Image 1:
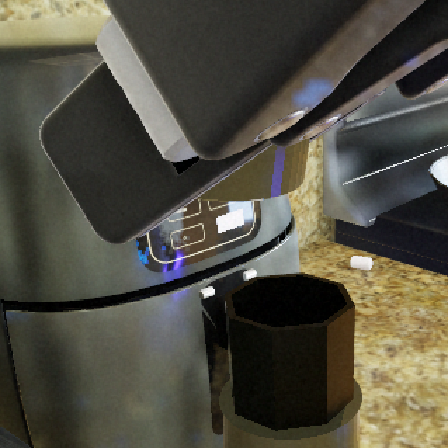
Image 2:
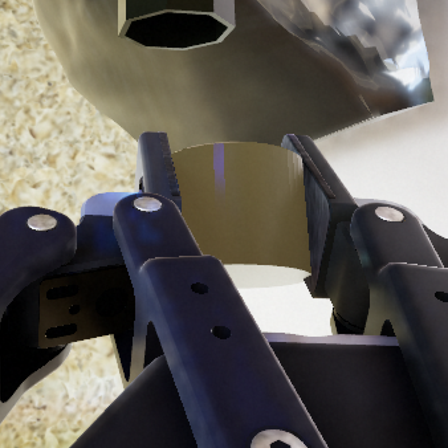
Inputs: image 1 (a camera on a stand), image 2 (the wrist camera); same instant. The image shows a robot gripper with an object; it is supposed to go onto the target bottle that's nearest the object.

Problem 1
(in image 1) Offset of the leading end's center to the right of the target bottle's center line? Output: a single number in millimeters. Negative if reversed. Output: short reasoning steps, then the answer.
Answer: Leading end at [210, 167], target bottle at [288, 299]
Gap along the axis ≈ 29.2 mm
Pushed straight on, it lands at [222, 319]
Its miss has a component of 66.9 px left
Scale that way ≈ 5.19 px/mm
Offset = 66.9 / 5.19 = 12.9 mm
Answer: -12.9

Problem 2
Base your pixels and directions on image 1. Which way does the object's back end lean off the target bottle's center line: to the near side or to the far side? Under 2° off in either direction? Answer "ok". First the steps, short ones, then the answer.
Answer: Leading end at [210, 167]
10 mm back along its center line: [215, 108]
If it were straight, that would be at [206, 107]
The difference has a component of 0.7 px to the near side
At about 1.22 px/mm, that's 0.7 / 1.22 = 0.6 mm
Its back end leans asin(0.6 / 10) = 3° that way, so its leading end points to the far side
Answer: near side

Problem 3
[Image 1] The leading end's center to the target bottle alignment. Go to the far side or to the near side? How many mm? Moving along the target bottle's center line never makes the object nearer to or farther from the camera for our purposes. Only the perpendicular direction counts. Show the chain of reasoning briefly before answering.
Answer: Image 1: leading end at [210, 167], target bottle at [288, 299]
Image 2: leading end at [230, 164], target bottle at [175, 31]
Let g be the gap along the axis, d the offset away from image 1's camera, and s the offset to the right in image 1
s ≈ -12.9 mm
In image 1 it looks 22.8 mm out along the axis: 0.9 g + 0.44 d + 0.02 s = 22.8
In image 2 it looks 11.7 mm across the axis (right is positive): -0.91 d - 0.41 s = 11.7
Solving: g = 29.1 mm, d = -7.0 mm
Answer: far side, 7.0 mm
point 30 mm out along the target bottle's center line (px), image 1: [284, 150]
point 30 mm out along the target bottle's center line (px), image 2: [178, 162]
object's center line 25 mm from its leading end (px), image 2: [235, 275]
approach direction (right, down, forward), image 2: [0.00, -0.97, 0.23]
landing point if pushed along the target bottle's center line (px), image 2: [225, 43]
